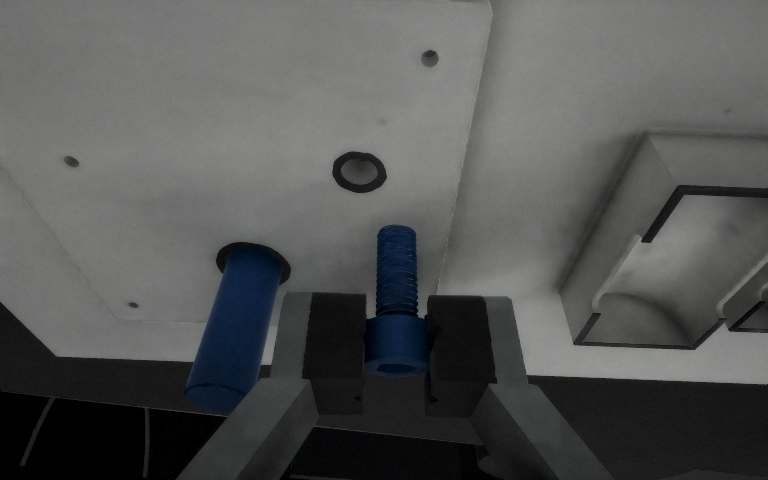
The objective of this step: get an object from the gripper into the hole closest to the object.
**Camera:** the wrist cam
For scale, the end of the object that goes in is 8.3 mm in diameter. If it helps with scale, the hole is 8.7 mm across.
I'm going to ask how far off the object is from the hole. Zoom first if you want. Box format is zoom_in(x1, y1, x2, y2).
zoom_in(250, 50, 550, 350)
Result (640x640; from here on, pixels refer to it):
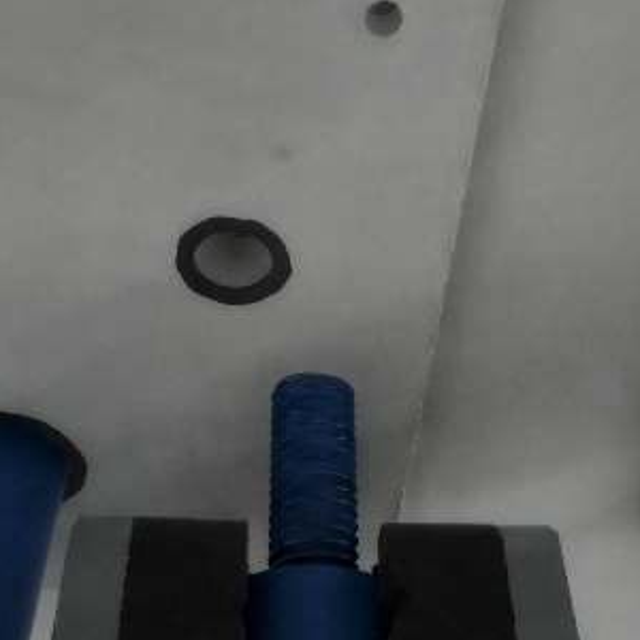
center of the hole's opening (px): (233, 262)
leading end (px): (313, 391)
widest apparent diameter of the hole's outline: 79 px
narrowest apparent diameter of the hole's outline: 61 px
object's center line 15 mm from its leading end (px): (312, 532)
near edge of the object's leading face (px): (316, 368)
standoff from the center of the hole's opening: 19 mm
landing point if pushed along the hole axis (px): (314, 266)
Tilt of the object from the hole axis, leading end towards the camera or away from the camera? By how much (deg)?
12° towards
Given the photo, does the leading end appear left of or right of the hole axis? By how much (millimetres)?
9 mm right
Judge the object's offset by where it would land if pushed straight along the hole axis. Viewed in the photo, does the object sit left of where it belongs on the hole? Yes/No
No
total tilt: 12°
